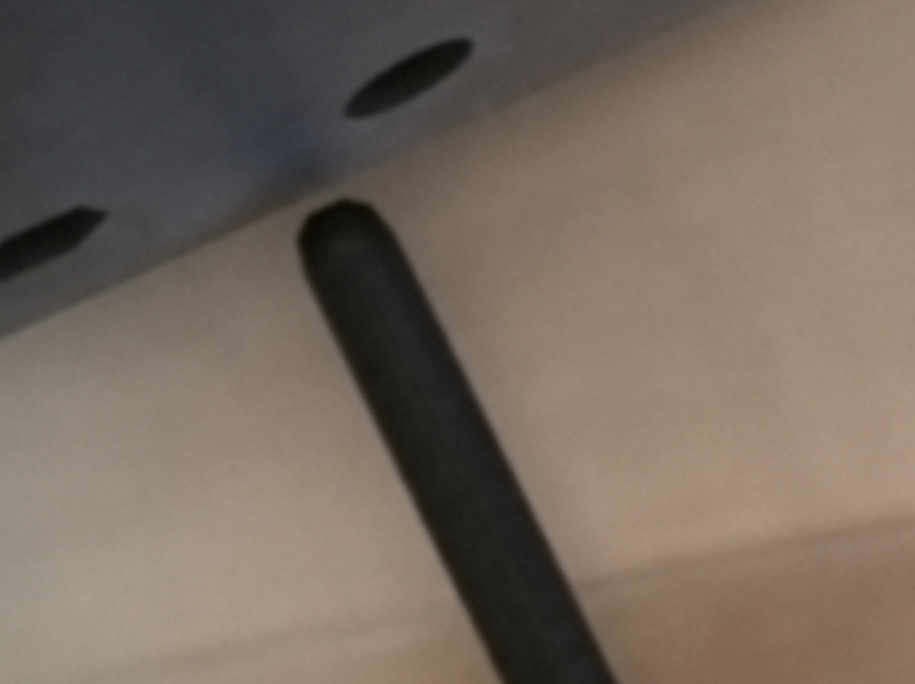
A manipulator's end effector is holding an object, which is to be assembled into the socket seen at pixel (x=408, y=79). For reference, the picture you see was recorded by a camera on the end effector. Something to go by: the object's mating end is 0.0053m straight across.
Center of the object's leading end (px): (325, 205)
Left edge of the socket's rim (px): (343, 115)
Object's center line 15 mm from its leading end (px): (465, 490)
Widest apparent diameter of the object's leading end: 93 px
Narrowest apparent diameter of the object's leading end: 2 px
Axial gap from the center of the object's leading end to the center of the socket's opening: 1.6 mm
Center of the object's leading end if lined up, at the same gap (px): (426, 111)
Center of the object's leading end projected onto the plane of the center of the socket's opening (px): (308, 175)
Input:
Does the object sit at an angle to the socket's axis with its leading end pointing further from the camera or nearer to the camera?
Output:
Nearer
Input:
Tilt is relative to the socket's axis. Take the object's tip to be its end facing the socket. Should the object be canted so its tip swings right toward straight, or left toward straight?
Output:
Left
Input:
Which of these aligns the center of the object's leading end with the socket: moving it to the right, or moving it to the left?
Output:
Right
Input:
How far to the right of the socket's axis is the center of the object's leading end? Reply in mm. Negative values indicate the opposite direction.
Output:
-6.1
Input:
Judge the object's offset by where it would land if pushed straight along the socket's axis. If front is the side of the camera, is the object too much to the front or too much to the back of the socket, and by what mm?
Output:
Too much to the back, 6.2 mm.
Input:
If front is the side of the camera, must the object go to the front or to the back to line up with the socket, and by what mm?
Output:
To the front, 6.2 mm.
